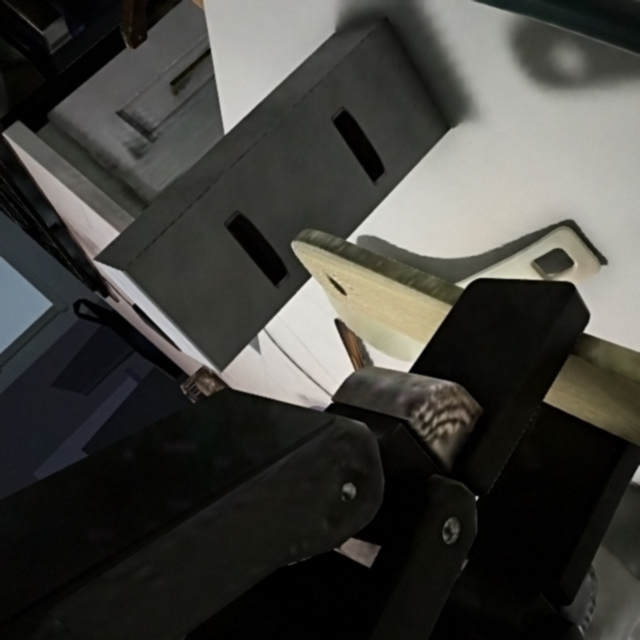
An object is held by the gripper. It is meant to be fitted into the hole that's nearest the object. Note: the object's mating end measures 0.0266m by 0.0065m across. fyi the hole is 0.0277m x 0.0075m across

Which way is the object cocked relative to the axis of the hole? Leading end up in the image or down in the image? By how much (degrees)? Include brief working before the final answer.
Leading end at (310, 259)
50 mm back along its center line: (400, 295)
If it were straight, that would be at (415, 280)
The difference has a component of 17.9 px down in the image
At about 4.15 px/mm, that's 17.9 / 4.15 = 4.3 mm
Its rear end leans asin(4.3 / 50) = 5° that way, so its leading end points up in the image
Final answer: 5° up

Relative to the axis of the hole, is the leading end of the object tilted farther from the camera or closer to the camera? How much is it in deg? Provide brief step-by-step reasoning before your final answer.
If it were straight, the object would be seen about 31° from end-on
It's seen about 28° from end-on
Its rear end leans 31 - 28 = 3° closer to the camera, so its leading end points farther from the camera
Final answer: 3° farther

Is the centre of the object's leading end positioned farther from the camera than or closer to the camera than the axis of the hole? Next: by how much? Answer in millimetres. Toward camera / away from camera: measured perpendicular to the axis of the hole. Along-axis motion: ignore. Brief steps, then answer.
Leading end at (310, 259), hole at (259, 249)
Gap along the axis ≈ 29.6 mm
Pushed straight in, it lands at (266, 251)
Its miss has a component of 7.1 px farther from the camera
Scale that way ≈ 2.65 px/mm
Offset = 7.1 / 2.65 = 2.7 mm
Final answer: 2.7 mm farther
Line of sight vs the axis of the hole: 27°
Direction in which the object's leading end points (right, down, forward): [-0.44, -0.25, 0.86]
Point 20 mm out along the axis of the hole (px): (287, 254)
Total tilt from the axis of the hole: 6°
